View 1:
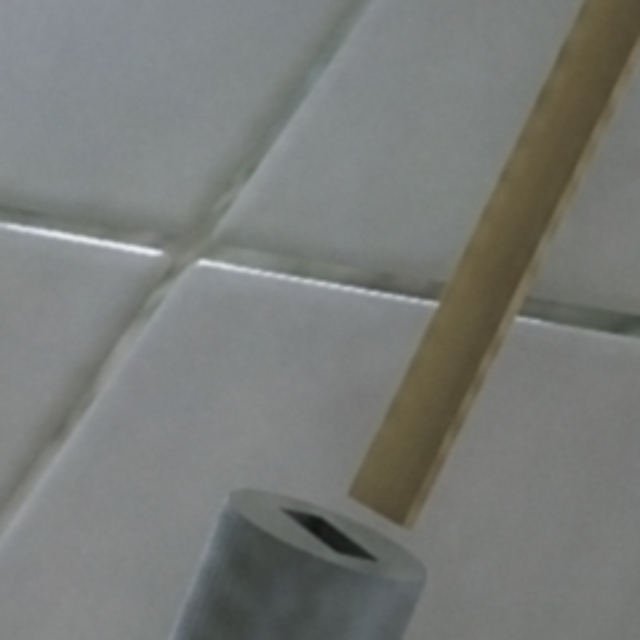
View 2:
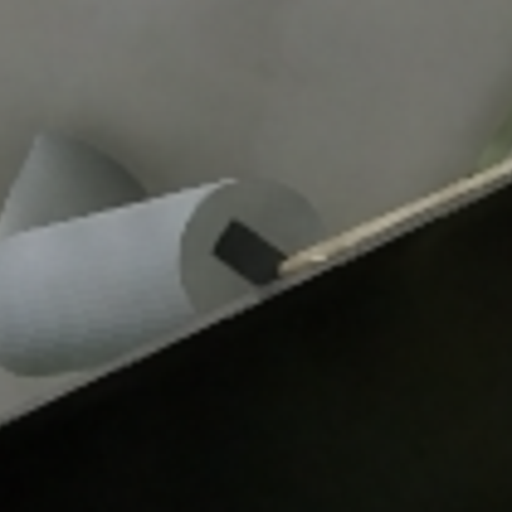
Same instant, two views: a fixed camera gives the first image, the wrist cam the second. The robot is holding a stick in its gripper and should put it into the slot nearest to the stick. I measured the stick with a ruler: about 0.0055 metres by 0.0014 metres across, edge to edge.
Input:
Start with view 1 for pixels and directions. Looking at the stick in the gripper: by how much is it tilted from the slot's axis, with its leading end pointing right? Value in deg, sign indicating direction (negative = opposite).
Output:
-3.5

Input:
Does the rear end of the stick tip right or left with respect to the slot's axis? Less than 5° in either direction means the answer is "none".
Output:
none

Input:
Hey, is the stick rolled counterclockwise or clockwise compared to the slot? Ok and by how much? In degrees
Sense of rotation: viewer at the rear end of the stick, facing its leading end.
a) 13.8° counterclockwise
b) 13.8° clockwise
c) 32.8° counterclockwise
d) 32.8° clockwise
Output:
a

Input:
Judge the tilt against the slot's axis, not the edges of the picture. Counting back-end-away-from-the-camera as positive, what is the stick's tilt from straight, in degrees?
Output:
6.2 degrees

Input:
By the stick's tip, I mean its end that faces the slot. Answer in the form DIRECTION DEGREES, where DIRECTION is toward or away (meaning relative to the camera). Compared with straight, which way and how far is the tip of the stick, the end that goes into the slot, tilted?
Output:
toward 6.2

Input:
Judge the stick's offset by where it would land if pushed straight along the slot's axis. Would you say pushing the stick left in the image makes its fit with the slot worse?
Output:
No

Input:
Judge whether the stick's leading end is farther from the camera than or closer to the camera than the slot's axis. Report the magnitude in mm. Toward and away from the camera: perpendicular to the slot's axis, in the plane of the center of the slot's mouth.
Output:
closer, 2.7 mm

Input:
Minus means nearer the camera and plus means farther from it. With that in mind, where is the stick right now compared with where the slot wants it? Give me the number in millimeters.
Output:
-2.7 mm
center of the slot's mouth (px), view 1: (328, 534)
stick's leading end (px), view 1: (378, 512)
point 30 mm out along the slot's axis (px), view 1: (494, 125)
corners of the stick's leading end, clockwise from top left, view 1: (344, 494), (356, 498), (413, 531), (402, 527)
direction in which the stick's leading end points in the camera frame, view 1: [-0.44, 0.89, 0.12]
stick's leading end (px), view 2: (308, 277)
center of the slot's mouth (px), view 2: (256, 260)
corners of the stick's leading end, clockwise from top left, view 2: (282, 259), (337, 281), (333, 295), (278, 274)
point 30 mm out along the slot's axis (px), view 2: (424, 226)
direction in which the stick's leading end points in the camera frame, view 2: [-0.62, 0.30, 0.72]
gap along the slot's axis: 3.3 mm
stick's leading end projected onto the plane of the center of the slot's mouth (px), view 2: (290, 280)
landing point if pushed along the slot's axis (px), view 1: (360, 557)
